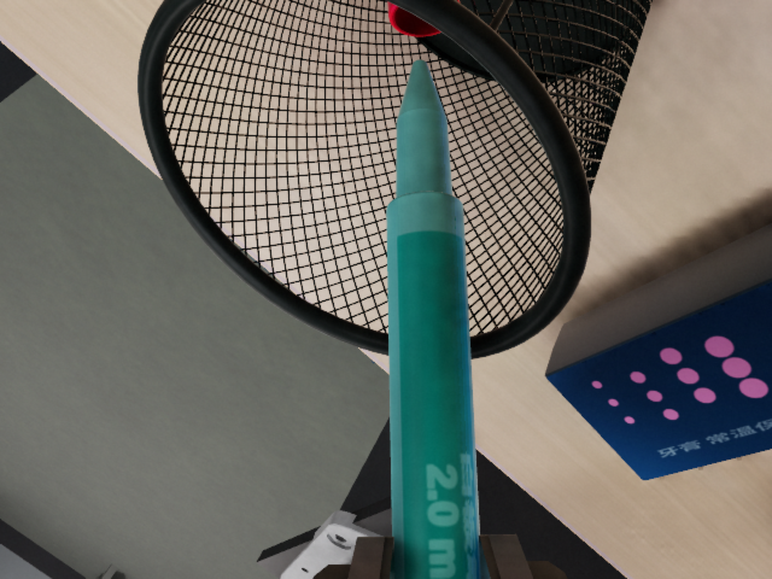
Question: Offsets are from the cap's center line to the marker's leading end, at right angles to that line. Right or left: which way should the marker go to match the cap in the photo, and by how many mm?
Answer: Right, 2 mm

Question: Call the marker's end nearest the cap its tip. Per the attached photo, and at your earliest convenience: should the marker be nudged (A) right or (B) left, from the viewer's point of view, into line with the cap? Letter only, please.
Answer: A

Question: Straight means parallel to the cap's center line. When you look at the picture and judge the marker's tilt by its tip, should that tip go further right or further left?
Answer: The tip should go further left.

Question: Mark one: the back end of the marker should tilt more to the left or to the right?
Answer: right

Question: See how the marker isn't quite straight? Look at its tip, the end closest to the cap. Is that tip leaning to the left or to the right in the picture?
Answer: Right
